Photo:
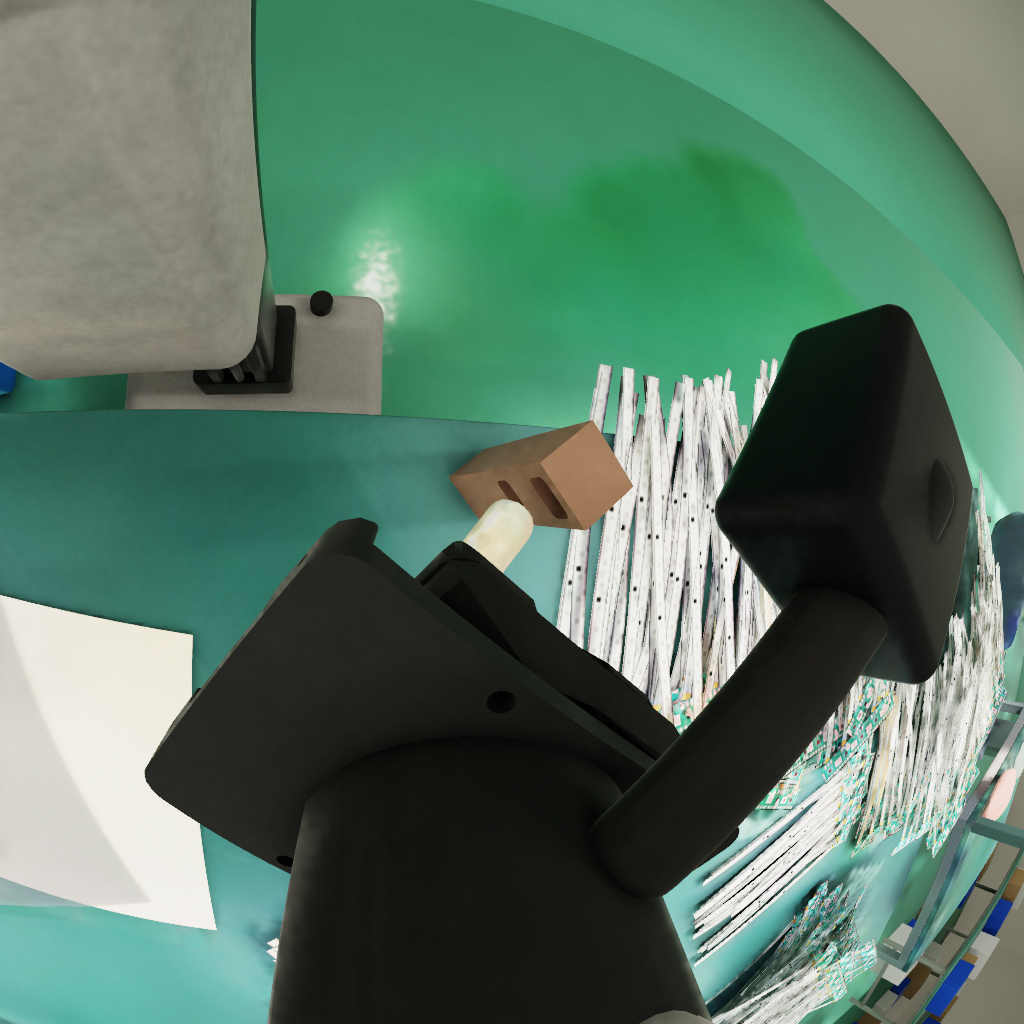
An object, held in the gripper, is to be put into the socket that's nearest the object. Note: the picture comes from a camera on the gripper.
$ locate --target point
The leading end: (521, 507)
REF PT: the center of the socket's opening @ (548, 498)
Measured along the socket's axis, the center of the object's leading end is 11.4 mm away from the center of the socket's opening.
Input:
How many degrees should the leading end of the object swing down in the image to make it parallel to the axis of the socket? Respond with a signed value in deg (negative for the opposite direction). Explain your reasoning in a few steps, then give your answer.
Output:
Leading end at (521, 507)
10 mm back along its center line: (504, 529)
If it were straight, that would be at (500, 525)
The difference has a component of 5.7 px down in the image
At about 2.91 px/mm, that's 5.7 / 2.91 = 2.0 mm
Its tail end leans asin(2.0 / 10) = 12° that way, so its leading end points up in the image
Answer: 12

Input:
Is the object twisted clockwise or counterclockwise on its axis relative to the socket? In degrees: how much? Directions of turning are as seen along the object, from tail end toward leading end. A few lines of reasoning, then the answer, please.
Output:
Across its leading end, its midline runs from (512, 497) to (530, 517)
Matched to the socket, that would run from (510, 497) to (532, 517)
So it's rolled about 15° clockwise
Answer: Clockwise, 15°

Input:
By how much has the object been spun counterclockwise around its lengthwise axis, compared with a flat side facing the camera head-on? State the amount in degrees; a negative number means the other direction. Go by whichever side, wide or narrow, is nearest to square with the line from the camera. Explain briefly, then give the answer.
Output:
Across its leading end, its midline runs from (512, 497) to (530, 517)
Square to the camera, that would run from (509, 497) to (533, 517)
So it's rolled about 35° clockwise
Answer: -35

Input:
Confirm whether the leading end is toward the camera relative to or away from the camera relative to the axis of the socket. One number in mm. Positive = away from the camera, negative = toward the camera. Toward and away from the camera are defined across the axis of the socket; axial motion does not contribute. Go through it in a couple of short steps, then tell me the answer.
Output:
Leading end at (521, 507), socket at (548, 498)
Gap along the axis ≈ 11.4 mm
Pushed straight in, it lands at (544, 487)
Its miss has a component of 3.8 px toward the camera
Scale that way ≈ 1.02 px/mm
Offset = 3.8 / 1.02 = 3.7 mm
Answer: -3.7

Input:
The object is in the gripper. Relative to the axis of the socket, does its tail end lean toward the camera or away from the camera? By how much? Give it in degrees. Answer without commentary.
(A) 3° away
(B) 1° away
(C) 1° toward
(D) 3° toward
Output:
A

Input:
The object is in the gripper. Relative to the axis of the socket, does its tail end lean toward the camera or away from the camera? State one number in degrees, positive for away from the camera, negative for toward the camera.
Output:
3
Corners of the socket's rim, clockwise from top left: (527, 478), (541, 476), (570, 519), (554, 518)
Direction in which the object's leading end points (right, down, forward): [0.60, -0.76, 0.24]
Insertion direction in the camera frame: [0.73, -0.61, 0.30]
